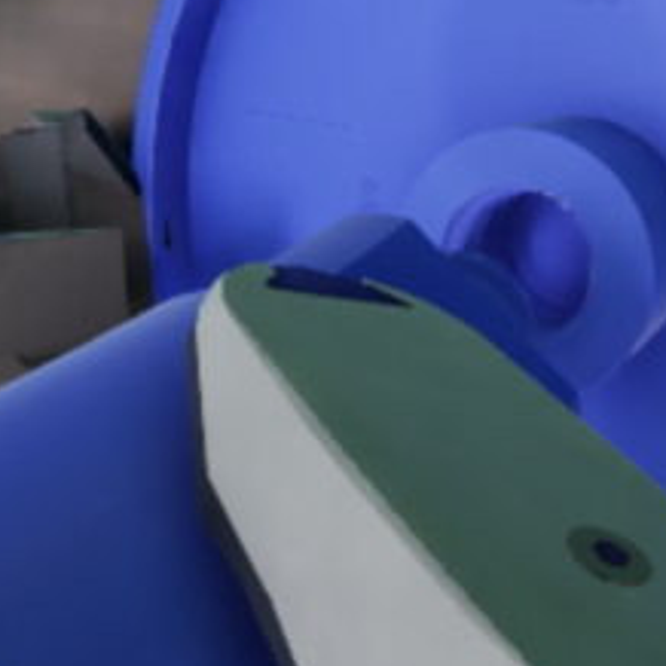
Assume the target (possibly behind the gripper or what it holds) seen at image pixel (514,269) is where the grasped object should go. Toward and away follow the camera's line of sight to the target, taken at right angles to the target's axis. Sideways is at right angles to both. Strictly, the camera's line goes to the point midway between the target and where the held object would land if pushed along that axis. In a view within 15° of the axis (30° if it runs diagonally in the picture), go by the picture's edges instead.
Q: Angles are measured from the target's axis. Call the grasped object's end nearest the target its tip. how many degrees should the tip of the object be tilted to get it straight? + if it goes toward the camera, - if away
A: +2°
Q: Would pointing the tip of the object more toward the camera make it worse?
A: No
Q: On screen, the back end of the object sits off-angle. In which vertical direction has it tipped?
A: Down
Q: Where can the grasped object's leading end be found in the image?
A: [469, 308]
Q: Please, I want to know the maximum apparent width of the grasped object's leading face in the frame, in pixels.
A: 129 px
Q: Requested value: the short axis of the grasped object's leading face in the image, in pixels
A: 113 px
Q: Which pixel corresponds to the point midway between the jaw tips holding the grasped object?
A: [164, 439]
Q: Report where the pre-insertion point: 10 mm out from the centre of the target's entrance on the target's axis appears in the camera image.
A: [484, 284]
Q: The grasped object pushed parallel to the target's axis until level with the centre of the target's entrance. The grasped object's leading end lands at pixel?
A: [523, 279]
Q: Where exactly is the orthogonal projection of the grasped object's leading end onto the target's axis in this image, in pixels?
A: [459, 296]
